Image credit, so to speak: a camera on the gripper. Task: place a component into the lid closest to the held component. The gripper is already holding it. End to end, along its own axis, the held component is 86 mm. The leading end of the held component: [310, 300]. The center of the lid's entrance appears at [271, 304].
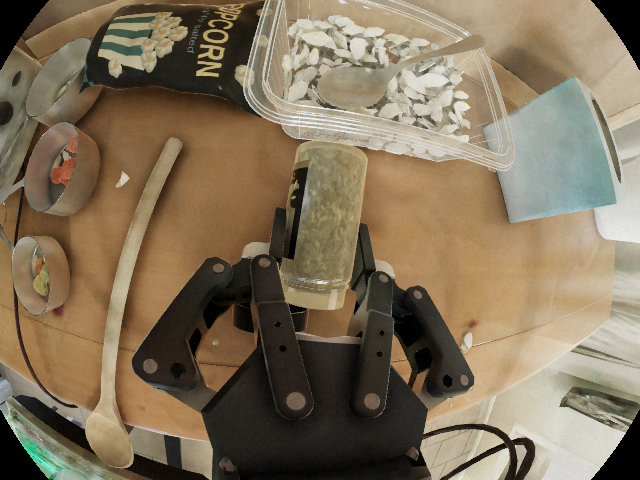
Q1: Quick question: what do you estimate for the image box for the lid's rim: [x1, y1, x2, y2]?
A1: [235, 297, 306, 313]
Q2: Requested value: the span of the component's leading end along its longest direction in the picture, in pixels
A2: 66
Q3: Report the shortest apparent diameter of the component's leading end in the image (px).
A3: 15
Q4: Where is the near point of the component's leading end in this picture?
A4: [312, 308]
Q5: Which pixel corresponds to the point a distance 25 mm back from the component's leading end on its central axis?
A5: [316, 256]
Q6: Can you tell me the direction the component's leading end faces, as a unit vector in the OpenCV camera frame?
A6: [-0.15, 0.99, -0.02]
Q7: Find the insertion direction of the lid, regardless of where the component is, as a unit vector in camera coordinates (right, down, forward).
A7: [-0.12, 0.99, -0.09]
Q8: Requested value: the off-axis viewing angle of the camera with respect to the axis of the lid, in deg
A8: 79.1
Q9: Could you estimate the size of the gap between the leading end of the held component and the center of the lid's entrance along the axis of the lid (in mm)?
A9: 6
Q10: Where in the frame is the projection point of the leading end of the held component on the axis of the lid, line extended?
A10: [272, 294]
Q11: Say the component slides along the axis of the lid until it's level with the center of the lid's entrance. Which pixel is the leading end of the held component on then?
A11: [309, 310]
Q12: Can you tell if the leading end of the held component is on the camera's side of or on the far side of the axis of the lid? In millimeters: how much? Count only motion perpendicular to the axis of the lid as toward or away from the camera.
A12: Hard to tell from this view: probably between 6 mm to the camera's side and 6 mm to the far side. A closer look or another angle would help.
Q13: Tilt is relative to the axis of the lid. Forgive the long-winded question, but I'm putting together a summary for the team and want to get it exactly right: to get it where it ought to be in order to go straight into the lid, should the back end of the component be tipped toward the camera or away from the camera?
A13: Away
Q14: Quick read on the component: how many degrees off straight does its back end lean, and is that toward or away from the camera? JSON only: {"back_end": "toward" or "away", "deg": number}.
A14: {"back_end": "toward", "deg": 4.3}
